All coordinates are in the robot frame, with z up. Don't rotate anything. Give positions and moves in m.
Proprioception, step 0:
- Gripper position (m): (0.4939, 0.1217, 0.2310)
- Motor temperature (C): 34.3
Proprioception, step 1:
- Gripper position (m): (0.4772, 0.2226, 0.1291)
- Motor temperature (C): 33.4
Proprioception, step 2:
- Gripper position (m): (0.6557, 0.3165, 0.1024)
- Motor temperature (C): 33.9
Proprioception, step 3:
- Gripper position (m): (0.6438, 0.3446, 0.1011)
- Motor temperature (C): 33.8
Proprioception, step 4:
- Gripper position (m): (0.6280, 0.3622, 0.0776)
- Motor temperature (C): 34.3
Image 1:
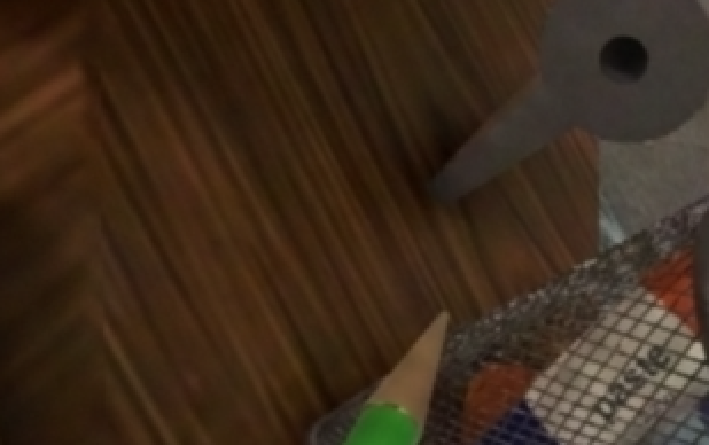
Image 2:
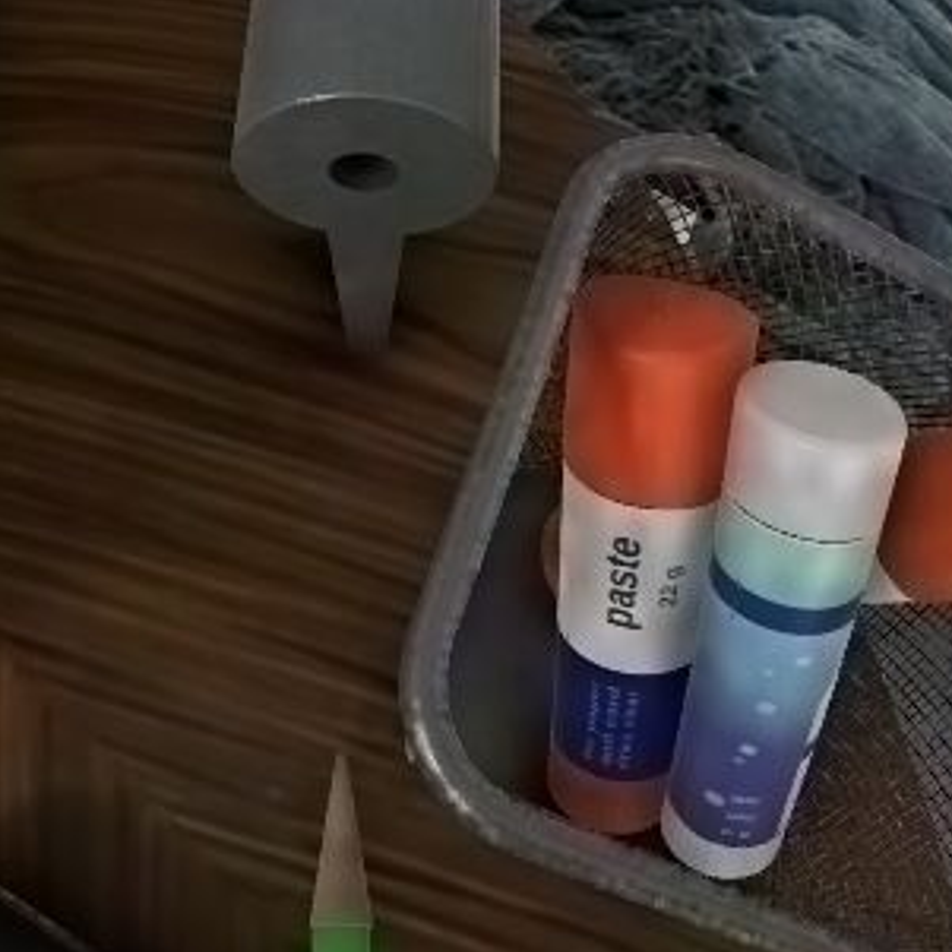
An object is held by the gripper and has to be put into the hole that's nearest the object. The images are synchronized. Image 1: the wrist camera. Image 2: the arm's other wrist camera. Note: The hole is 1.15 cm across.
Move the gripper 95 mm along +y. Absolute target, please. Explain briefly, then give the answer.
Now at (0.6280, 0.3622, 0.0776)
Move by (0.0000, 0.0950, 0.0000)
x: 0.6280 + 0.0000 = 0.6280
y: 0.3622 + 0.0950 = 0.4572
z: 0.0776 + 0.0000 = 0.0776
Final answer: (0.6280, 0.4572, 0.0776)
